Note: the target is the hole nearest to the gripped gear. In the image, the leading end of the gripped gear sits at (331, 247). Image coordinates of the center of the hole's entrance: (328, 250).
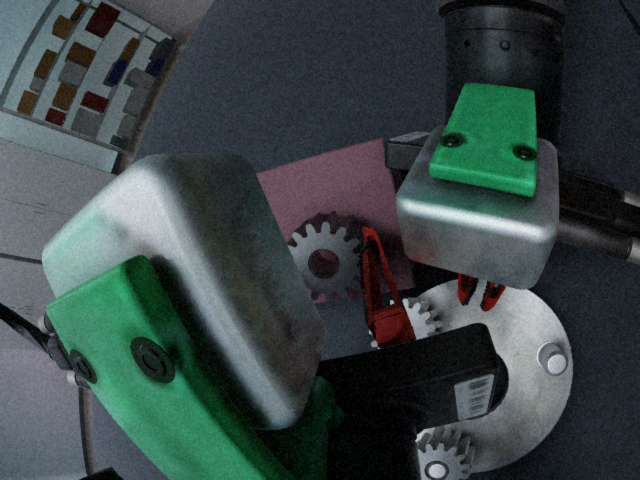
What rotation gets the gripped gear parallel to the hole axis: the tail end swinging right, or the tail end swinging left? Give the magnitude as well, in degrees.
5° left
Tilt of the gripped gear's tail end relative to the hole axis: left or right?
Right
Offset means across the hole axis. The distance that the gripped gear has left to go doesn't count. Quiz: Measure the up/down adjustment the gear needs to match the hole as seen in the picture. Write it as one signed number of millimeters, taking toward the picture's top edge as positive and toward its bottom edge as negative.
-2.0 mm
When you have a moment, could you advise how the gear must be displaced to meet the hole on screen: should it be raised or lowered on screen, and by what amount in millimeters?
Lowered, 2.0 mm
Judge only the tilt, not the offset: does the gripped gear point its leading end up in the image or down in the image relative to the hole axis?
Up
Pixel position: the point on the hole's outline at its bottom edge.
(328, 286)
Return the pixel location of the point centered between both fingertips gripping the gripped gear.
(326, 248)
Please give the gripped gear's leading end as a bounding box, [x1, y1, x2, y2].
[295, 210, 369, 282]
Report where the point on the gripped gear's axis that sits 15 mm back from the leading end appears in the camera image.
(327, 256)
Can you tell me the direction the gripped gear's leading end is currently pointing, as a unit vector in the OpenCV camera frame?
[0.19, -0.29, 0.94]
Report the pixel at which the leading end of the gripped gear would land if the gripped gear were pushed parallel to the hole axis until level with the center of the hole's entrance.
(335, 246)
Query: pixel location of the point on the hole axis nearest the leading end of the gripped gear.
(325, 251)
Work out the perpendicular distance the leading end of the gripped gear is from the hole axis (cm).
0.44
